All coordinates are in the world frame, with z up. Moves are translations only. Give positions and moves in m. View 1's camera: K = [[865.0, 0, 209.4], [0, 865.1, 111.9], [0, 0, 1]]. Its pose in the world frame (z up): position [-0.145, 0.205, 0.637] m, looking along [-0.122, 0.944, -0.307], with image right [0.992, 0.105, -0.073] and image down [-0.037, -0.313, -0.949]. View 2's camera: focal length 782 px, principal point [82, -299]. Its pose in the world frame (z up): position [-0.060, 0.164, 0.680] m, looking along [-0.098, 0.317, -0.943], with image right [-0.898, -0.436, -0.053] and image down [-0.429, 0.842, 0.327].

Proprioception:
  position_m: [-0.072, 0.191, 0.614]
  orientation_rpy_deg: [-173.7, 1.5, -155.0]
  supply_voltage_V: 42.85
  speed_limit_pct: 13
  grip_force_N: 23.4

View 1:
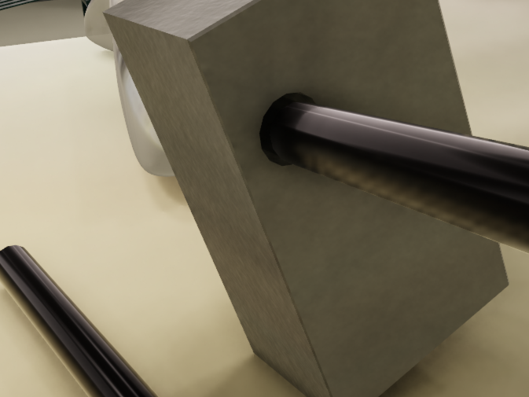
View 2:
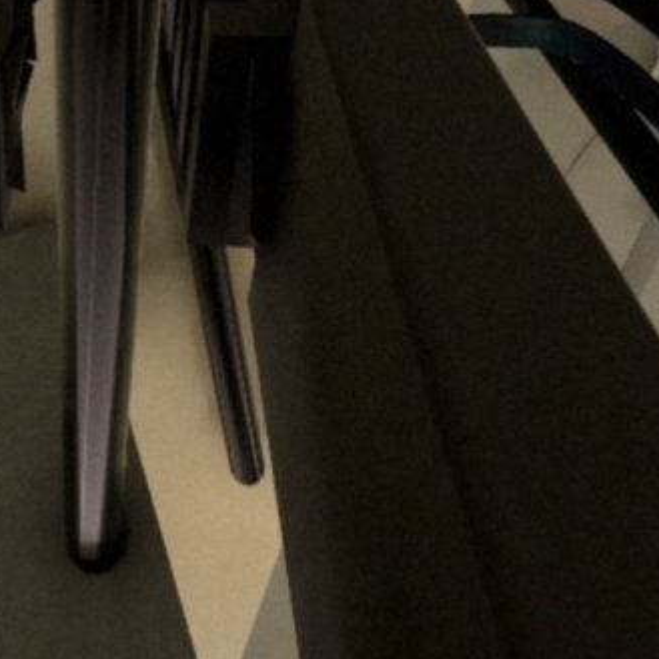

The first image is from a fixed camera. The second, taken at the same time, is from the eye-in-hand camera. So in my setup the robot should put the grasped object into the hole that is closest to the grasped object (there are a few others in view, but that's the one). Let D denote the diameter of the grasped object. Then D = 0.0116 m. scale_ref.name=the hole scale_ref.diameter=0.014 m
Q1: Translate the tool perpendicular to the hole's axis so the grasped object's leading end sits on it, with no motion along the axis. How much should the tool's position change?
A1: [0.000, 0.000, 0.000]
